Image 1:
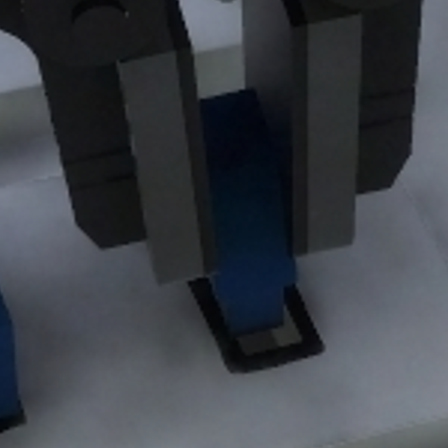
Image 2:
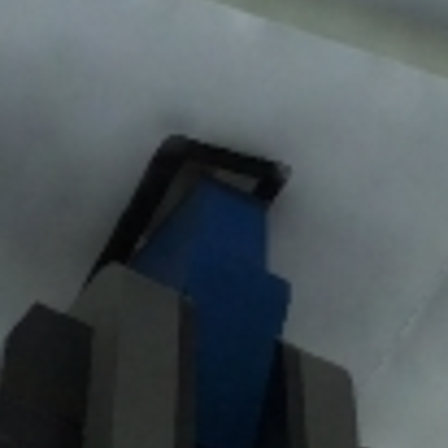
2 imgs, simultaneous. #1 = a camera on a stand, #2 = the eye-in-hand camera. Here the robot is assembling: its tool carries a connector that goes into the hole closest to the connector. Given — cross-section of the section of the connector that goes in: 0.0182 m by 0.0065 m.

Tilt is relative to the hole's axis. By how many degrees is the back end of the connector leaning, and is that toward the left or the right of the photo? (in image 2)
10°, toward the left.
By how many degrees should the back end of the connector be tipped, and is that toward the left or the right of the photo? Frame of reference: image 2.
10°, toward the right.
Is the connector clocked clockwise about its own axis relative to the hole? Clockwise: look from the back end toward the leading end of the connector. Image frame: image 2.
yes
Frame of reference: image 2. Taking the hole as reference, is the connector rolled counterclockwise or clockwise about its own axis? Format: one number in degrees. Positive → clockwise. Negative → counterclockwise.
6
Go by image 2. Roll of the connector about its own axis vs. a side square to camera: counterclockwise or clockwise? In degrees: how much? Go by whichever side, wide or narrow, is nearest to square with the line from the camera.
clockwise, 29 degrees
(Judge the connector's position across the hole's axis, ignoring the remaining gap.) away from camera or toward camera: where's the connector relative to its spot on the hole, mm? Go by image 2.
toward camera, 1.5 mm
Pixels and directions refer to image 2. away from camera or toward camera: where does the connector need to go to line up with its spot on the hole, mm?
away from camera, 1.5 mm
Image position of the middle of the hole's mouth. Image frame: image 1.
[246, 288]
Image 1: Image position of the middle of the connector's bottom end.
[238, 269]
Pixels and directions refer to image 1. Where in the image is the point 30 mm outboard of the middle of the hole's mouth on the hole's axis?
[262, 94]
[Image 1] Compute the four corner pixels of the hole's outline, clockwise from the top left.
[188, 237], [248, 224], [306, 340], [244, 355]
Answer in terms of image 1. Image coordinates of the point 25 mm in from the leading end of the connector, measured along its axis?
[227, 134]
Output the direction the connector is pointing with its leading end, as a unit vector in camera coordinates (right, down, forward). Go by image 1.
[0.07, 0.47, 0.88]
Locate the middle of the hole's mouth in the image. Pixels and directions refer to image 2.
[176, 252]
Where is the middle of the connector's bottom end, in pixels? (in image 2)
[179, 253]
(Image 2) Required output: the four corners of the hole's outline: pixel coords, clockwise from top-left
[185, 158], [263, 181], [168, 340], [91, 321]
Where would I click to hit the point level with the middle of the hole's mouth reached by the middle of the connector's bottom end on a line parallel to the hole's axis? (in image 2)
[176, 238]
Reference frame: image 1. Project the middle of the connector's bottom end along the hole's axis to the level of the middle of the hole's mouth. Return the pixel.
[237, 281]
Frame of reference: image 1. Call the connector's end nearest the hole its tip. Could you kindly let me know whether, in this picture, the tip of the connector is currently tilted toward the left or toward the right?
The tip is tilted toward the right.
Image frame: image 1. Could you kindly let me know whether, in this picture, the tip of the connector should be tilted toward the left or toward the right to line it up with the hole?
The tip should be tilted toward the left.
